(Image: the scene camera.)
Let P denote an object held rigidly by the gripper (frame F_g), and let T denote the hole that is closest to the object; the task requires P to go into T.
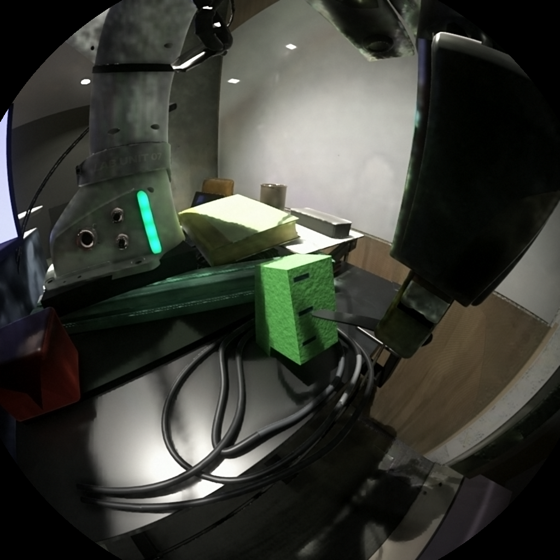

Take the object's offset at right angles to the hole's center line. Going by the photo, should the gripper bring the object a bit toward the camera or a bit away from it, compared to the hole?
A bit away from the camera, 3.8 mm.
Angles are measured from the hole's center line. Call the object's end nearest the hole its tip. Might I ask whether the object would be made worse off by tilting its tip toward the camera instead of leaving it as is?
No
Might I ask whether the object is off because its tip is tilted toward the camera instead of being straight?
No
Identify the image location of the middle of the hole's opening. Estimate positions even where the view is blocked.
(305,311)
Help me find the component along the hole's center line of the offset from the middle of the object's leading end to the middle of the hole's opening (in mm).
13.5 mm
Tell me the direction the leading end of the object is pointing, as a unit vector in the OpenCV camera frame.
[-0.56, -0.08, 0.83]
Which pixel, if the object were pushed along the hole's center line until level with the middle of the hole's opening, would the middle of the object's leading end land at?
(303,307)
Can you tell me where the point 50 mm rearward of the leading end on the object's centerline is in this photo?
(376,327)
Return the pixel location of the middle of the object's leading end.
(315,311)
